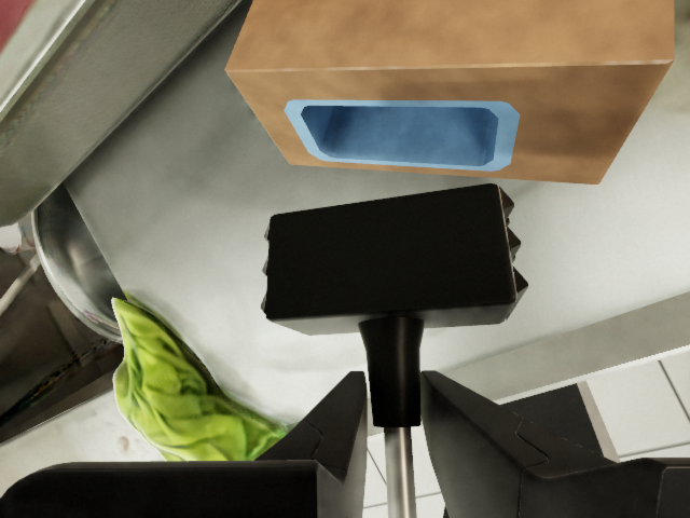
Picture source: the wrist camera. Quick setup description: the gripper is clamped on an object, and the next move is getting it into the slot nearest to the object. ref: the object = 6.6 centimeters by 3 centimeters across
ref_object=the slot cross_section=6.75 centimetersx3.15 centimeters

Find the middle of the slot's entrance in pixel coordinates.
[396, 136]
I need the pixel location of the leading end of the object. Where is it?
[385, 219]
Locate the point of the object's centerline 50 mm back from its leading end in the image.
[395, 403]
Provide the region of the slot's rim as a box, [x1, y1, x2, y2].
[295, 105, 500, 167]
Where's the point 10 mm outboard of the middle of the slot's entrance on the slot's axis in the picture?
[390, 160]
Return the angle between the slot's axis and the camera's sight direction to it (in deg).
55°
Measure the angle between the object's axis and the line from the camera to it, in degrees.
66°
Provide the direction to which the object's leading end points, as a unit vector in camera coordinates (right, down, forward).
[-0.02, -0.95, 0.32]
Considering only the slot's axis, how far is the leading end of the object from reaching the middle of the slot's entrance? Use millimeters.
40 mm
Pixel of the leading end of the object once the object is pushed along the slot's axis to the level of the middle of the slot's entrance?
[411, 107]
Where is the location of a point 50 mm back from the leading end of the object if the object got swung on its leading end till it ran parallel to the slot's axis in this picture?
[344, 397]
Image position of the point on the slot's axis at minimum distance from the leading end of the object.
[372, 237]
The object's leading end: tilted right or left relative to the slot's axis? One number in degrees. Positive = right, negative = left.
-15
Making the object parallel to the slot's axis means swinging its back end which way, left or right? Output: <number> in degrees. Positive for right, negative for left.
-15
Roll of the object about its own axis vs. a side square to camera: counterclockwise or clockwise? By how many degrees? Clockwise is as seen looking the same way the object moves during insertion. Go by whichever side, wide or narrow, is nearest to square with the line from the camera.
Counterclockwise, 9°
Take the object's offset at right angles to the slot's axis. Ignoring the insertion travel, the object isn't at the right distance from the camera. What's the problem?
It's too close to the camera.
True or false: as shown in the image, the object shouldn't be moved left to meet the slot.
False
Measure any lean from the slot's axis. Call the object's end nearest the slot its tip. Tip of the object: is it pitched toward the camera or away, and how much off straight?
Away, 2°
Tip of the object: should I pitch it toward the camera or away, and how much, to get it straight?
Toward, 2°
